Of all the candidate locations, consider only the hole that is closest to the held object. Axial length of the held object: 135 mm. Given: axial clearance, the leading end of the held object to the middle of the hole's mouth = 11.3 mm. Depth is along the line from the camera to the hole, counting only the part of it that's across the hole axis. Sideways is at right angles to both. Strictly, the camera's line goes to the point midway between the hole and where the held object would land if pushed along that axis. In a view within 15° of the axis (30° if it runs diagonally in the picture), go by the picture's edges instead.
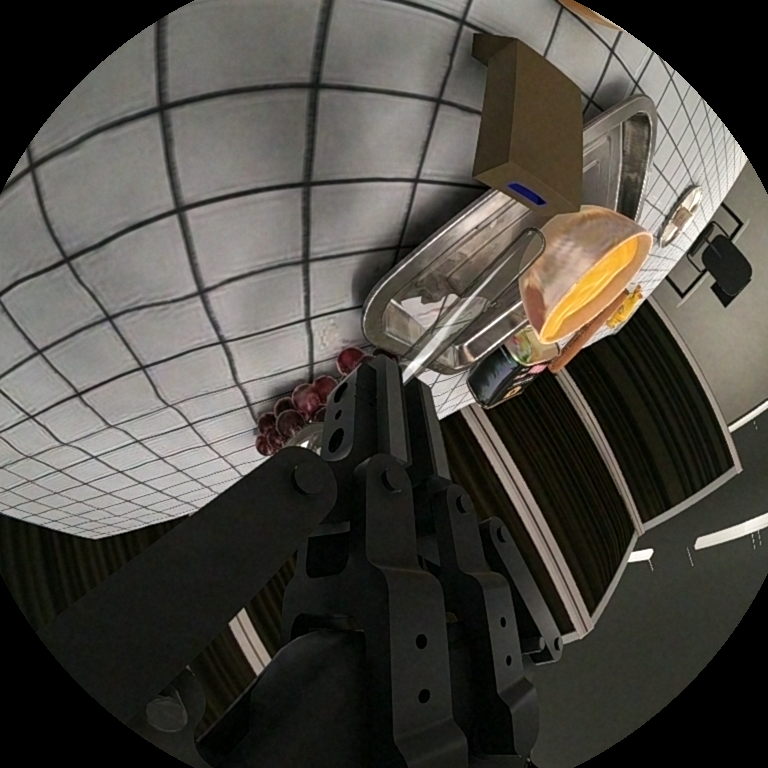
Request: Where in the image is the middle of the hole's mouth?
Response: (528, 194)

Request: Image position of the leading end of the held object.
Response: (542, 233)

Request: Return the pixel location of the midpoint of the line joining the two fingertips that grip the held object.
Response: (385, 400)

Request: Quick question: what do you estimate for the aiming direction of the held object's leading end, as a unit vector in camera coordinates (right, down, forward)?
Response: [0.64, -0.65, -0.40]

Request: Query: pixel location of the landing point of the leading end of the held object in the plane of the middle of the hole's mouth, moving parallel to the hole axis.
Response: (546, 200)

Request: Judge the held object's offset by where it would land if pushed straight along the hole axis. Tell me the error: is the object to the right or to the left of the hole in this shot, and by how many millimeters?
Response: To the right, 5.7 millimeters

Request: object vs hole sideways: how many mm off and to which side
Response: 5.7 mm, right

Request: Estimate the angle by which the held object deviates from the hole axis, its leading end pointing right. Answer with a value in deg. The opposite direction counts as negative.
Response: 32

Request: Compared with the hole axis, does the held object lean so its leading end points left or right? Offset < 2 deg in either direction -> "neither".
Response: Right

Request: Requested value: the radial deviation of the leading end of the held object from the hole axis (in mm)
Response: 5.9 mm
